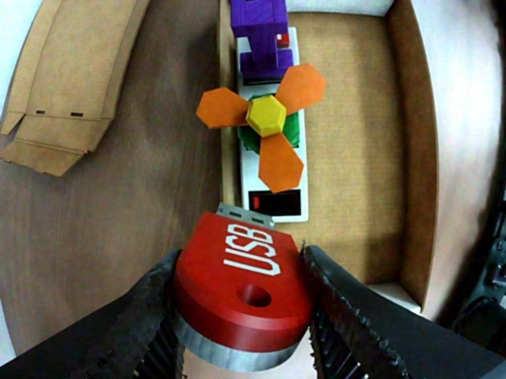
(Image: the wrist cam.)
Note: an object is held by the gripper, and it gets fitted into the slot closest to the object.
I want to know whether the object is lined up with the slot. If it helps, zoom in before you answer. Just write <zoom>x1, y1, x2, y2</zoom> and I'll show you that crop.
<zoom>120, 149, 350, 379</zoom>
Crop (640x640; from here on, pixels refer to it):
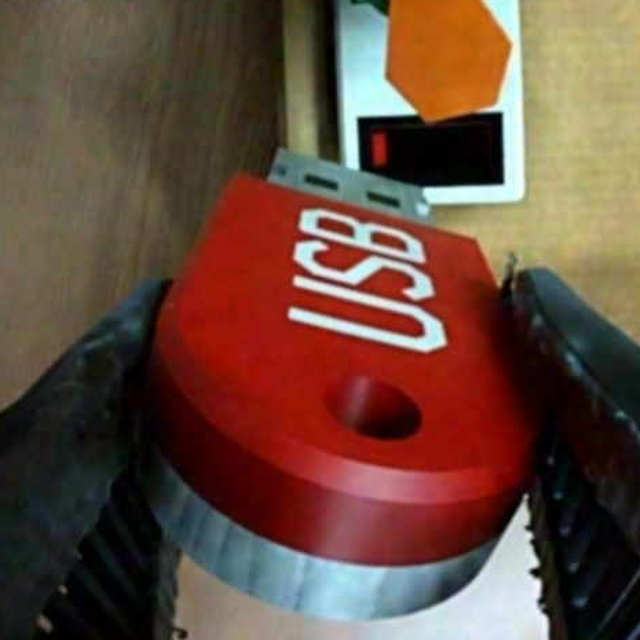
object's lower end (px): [343, 192]
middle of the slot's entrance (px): [430, 151]
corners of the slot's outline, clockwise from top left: [363, 122], [497, 118], [498, 179], [365, 183]
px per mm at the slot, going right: 3.4
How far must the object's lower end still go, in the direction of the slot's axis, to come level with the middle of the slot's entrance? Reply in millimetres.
Unclear from nearly end-on: roughly 36 to 58 mm. A look from the side would settle it.
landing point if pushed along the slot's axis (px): [368, 161]
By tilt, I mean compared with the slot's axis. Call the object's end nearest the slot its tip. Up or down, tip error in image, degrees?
Up 7°
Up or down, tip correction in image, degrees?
Down 7°
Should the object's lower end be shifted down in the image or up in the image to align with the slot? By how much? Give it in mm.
up, 3.2 mm
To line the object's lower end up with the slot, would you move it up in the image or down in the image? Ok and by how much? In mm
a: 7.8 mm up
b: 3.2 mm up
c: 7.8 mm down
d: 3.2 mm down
b
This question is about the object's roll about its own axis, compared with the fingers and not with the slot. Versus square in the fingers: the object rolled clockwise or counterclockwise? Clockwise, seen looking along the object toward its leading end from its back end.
clockwise
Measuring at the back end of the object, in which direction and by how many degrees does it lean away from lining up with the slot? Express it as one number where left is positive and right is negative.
-8°
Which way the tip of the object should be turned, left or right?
It should be turned to the right.
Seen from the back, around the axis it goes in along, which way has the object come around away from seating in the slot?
Clockwise
